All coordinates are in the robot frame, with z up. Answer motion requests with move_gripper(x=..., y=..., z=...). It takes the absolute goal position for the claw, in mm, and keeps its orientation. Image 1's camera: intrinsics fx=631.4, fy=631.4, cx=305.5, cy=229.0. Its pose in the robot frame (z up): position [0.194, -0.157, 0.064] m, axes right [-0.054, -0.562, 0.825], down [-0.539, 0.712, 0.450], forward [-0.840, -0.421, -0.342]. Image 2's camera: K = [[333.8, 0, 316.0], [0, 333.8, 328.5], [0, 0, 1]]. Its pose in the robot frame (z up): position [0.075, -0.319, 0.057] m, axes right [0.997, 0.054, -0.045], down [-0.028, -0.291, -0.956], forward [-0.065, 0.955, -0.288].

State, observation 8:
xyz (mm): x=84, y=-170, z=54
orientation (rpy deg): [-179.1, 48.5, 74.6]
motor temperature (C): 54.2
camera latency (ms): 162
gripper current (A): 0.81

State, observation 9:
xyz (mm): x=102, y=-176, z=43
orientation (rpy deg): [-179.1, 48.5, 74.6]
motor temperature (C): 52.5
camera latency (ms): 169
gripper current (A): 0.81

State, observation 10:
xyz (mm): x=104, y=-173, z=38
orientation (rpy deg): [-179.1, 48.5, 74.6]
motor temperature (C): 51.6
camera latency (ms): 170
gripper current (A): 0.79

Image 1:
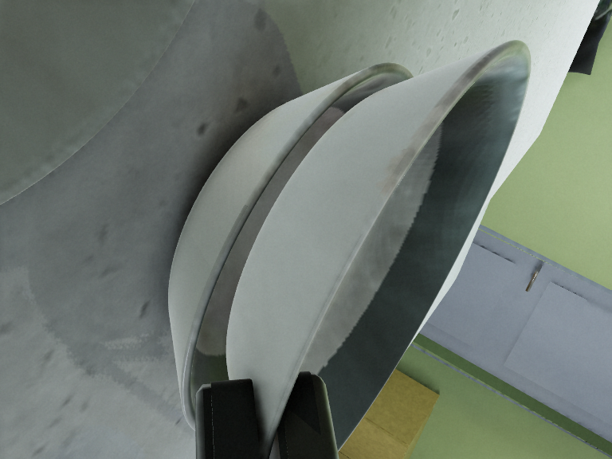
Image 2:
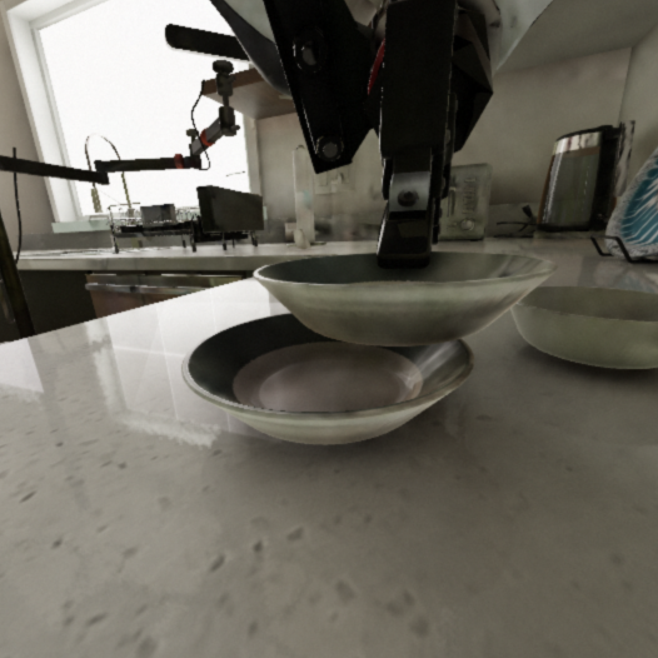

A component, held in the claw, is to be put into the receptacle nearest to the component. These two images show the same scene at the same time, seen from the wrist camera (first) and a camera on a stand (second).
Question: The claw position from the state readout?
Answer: x=104, y=-173, z=38
